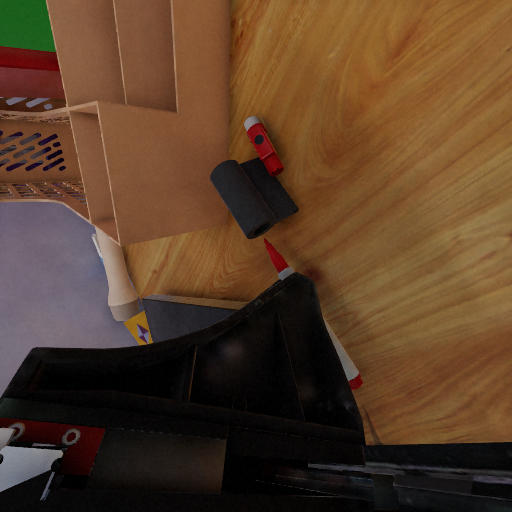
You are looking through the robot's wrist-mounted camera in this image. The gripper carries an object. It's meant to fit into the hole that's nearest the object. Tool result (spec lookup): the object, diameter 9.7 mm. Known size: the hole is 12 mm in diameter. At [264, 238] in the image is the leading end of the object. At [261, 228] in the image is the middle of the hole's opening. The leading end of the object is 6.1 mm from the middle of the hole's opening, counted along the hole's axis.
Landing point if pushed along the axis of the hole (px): [259, 231]

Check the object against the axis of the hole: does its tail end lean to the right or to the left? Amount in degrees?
Left, 1°
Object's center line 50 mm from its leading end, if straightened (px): [309, 308]
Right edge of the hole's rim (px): [269, 223]

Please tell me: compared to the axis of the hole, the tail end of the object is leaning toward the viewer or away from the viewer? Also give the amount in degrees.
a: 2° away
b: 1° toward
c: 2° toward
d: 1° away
c
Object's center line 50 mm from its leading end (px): [308, 308]
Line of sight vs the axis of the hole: 71°
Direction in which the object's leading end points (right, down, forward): [-0.50, -0.82, 0.27]
